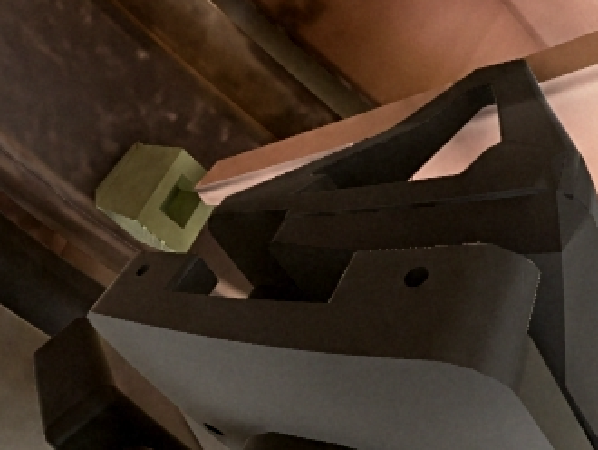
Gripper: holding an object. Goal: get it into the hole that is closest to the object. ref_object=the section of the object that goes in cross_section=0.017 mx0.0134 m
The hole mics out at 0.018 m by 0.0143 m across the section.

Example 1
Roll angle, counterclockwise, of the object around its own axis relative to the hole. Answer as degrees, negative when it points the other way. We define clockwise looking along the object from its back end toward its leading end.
-13.6
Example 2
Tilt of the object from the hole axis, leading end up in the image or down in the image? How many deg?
9.2° down
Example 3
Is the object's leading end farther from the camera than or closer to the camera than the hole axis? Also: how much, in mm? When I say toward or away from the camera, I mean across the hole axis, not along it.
6.0 mm farther
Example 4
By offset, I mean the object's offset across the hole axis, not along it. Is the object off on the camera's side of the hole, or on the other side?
the other side
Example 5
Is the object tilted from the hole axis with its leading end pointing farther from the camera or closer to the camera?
Closer
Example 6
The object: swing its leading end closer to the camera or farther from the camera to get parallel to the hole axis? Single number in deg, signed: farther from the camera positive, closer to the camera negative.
4.1
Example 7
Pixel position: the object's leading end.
[211, 182]
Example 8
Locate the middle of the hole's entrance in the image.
[182, 201]
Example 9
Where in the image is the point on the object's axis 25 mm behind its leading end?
[253, 178]
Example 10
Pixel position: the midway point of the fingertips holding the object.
[529, 135]
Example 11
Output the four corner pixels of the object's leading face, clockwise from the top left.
[217, 160], [229, 177], [205, 204], [193, 187]
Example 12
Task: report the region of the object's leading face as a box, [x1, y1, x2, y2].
[193, 160, 229, 204]
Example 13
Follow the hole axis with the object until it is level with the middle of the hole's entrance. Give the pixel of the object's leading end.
[198, 180]
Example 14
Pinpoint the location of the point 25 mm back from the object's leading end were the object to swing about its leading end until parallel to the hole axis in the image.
[248, 188]
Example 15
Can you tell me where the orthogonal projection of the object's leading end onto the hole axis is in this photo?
[195, 204]
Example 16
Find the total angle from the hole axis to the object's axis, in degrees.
10.1
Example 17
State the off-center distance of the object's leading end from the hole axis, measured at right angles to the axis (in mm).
11.5
